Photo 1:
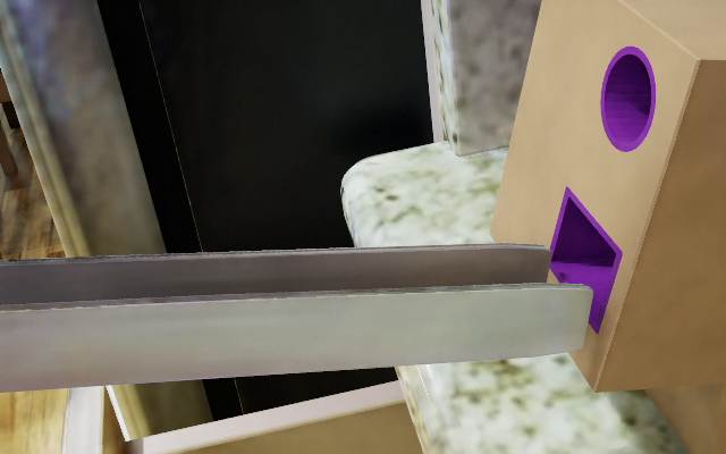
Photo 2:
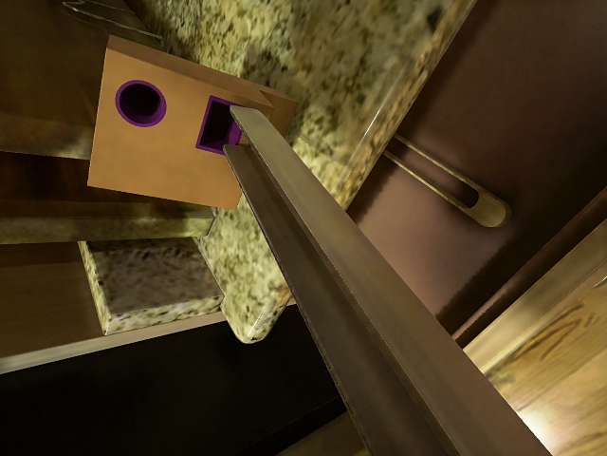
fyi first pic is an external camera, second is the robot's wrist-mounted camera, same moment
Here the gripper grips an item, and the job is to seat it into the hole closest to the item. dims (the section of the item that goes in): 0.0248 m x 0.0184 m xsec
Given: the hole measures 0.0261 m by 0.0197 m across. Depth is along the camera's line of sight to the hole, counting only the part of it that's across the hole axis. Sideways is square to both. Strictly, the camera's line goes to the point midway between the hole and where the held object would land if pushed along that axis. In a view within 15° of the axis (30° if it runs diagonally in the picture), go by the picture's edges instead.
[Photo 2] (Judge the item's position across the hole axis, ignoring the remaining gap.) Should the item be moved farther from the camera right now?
No
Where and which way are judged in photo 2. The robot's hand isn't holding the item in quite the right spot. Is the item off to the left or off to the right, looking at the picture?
It's off to the right.
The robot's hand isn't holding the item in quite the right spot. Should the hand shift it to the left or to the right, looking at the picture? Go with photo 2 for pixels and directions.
It should shift it to the left.
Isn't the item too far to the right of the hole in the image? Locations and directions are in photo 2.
Yes
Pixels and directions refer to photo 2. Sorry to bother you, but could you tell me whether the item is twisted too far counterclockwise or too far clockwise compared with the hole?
Counterclockwise
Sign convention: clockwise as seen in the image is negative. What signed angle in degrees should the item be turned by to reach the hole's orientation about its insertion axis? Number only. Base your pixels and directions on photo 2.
-8
